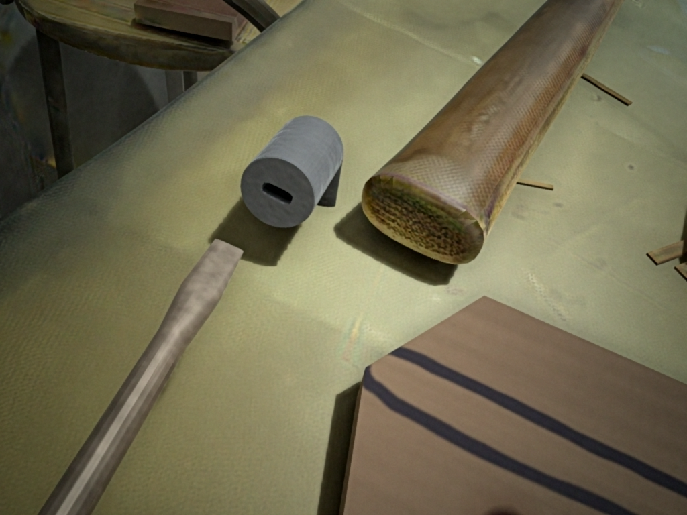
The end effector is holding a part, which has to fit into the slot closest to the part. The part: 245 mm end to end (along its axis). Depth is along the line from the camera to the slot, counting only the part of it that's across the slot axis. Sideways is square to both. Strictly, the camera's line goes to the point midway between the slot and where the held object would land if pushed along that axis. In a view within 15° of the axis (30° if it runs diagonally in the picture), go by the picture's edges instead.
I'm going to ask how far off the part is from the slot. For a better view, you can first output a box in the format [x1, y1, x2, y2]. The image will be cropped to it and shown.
[180, 150, 380, 350]
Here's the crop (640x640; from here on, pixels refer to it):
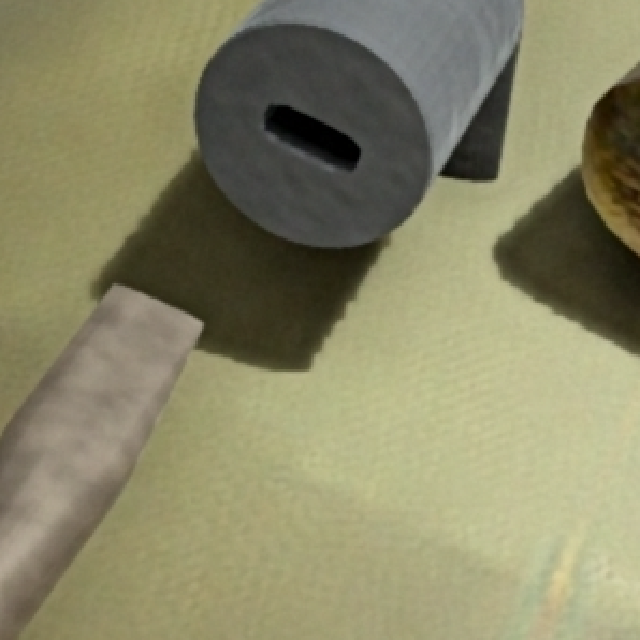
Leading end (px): (156, 308)
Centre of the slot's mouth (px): (310, 139)
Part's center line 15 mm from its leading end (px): (81, 432)
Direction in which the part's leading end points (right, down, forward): [0.17, -0.53, 0.83]
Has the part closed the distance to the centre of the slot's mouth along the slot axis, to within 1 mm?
No
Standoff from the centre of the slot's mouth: 32.0 mm
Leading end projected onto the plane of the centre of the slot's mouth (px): (309, 109)
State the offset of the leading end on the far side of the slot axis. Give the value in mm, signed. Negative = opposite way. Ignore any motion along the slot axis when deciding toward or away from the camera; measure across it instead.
-2.2
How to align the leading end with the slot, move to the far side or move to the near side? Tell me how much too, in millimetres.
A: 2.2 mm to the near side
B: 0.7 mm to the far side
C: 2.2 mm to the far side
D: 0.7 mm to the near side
C
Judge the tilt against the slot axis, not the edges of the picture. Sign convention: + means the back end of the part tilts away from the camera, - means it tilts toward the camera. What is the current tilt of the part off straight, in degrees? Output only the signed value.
-3
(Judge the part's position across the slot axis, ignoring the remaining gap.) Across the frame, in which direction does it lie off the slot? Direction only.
left
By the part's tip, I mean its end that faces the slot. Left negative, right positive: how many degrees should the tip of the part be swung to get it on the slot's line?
4°
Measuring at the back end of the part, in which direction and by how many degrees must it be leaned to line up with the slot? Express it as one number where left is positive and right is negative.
+4°
